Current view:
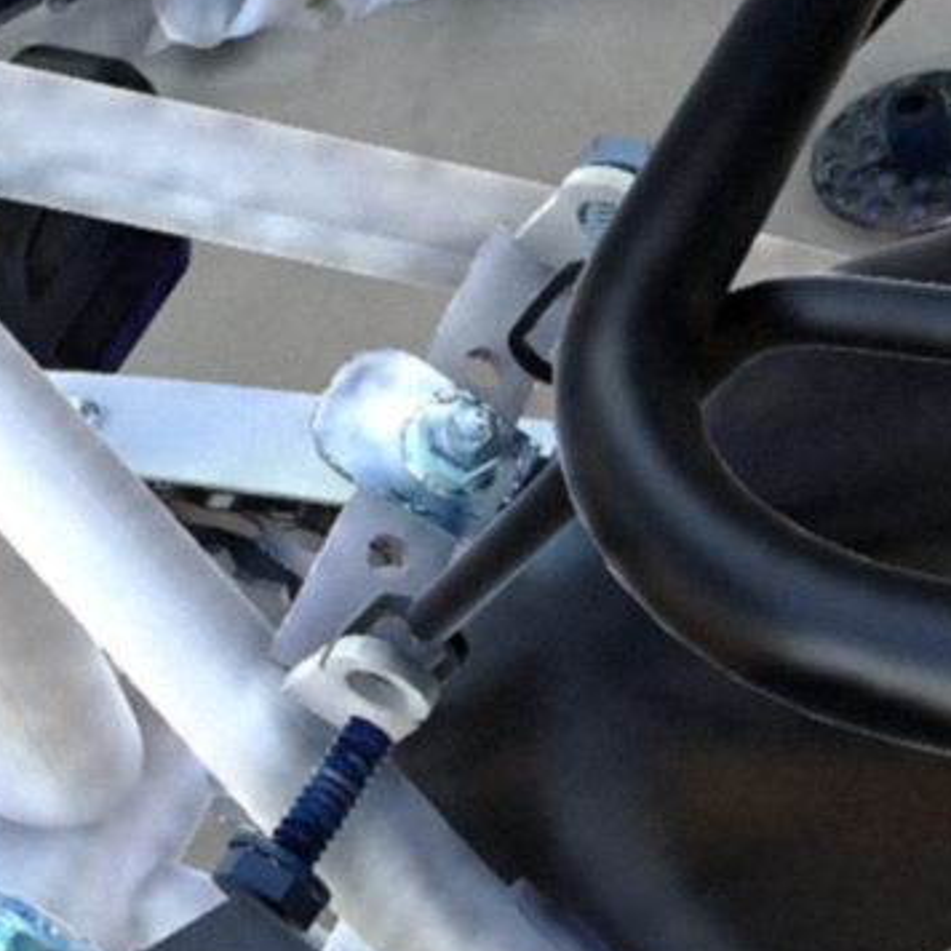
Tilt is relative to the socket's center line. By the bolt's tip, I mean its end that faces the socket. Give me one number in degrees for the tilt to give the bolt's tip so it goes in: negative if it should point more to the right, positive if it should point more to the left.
+7°

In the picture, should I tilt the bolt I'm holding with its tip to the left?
Yes

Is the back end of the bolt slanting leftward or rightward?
It slants leftward.

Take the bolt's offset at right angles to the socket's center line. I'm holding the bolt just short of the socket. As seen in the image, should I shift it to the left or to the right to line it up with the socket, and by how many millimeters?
To the left, 1.5 mm

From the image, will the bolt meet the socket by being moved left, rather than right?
Yes

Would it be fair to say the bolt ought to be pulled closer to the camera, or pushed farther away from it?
pulled

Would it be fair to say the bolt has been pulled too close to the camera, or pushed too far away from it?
pushed

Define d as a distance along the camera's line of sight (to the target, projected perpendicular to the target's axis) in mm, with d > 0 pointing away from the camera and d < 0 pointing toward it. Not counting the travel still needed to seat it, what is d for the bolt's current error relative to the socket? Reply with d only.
1.7

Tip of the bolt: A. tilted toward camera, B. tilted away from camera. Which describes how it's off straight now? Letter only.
A
